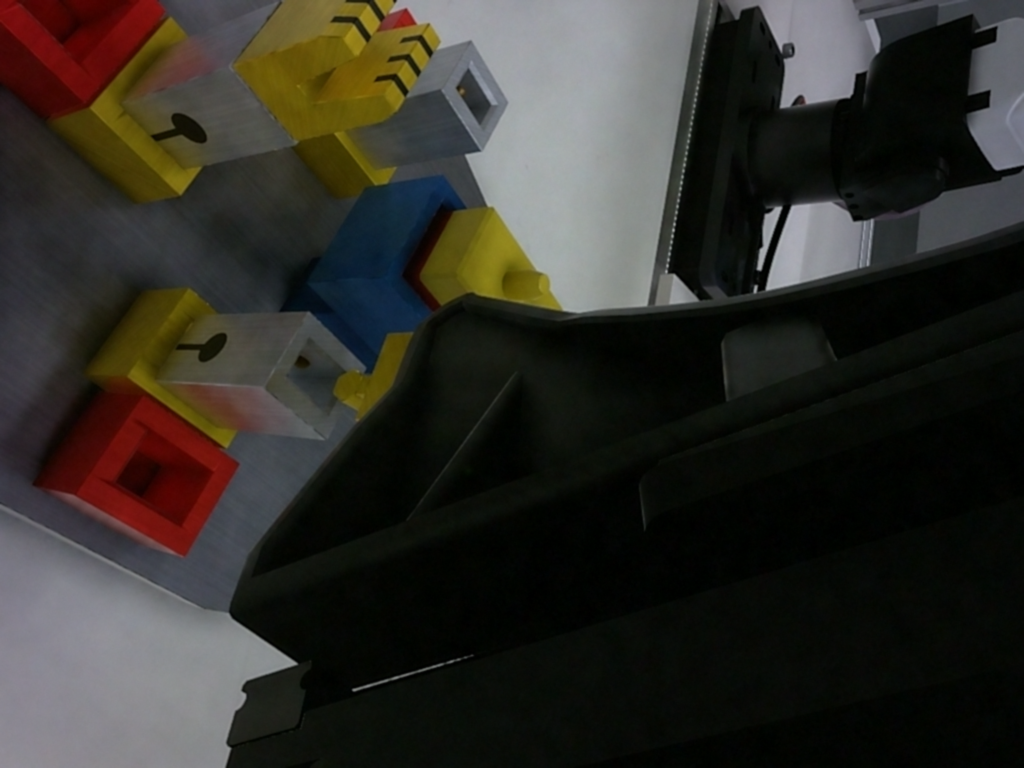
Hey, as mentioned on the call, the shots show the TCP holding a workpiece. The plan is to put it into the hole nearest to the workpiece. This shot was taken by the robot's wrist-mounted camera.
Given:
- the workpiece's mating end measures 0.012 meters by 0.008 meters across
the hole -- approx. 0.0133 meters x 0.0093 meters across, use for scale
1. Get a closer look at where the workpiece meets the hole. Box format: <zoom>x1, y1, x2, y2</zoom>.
<zoom>260, 290, 460, 490</zoom>
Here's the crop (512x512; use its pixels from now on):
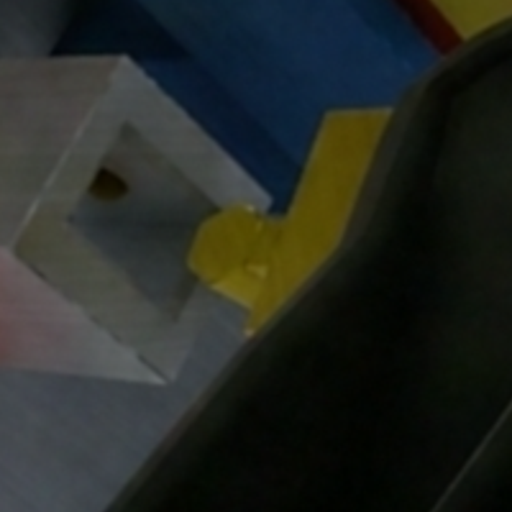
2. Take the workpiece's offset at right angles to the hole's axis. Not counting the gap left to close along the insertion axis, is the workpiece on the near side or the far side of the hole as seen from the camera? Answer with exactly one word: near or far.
far
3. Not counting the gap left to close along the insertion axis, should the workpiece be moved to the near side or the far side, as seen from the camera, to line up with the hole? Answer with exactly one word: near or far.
near
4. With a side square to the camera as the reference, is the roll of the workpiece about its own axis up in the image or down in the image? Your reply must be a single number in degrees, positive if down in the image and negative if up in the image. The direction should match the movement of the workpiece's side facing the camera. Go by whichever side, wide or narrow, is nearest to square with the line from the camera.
-22
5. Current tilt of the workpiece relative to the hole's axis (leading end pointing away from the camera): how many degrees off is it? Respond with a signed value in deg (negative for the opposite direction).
7
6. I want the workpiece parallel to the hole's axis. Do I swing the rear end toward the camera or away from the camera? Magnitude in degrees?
Away, 7°
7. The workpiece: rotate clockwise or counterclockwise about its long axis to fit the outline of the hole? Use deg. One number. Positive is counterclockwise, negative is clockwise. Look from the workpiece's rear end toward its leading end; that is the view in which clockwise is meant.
-11
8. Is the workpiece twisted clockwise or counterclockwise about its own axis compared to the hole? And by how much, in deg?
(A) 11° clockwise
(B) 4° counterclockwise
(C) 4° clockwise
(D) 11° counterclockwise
D
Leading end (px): (242, 268)
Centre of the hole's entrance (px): (150, 222)
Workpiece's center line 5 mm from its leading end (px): (275, 270)
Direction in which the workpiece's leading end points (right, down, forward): [-0.73, -0.01, 0.68]
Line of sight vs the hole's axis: 40°
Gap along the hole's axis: 3.3 mm
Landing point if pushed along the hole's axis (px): (218, 267)
